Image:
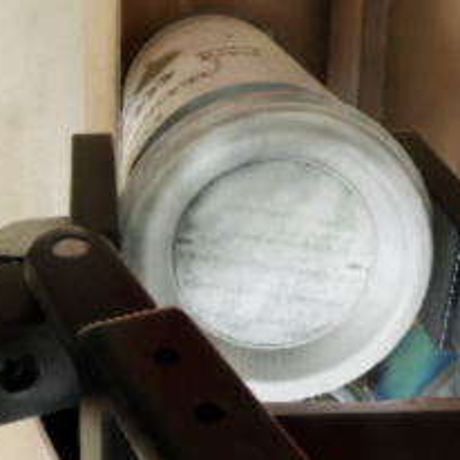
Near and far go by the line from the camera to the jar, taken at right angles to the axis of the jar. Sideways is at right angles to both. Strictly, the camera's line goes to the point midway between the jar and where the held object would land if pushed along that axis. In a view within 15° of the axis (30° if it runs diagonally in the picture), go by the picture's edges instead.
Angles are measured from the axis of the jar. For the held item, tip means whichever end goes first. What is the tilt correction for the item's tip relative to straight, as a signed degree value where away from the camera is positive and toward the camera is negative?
+4°
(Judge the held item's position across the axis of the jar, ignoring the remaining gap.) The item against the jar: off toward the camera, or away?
toward the camera
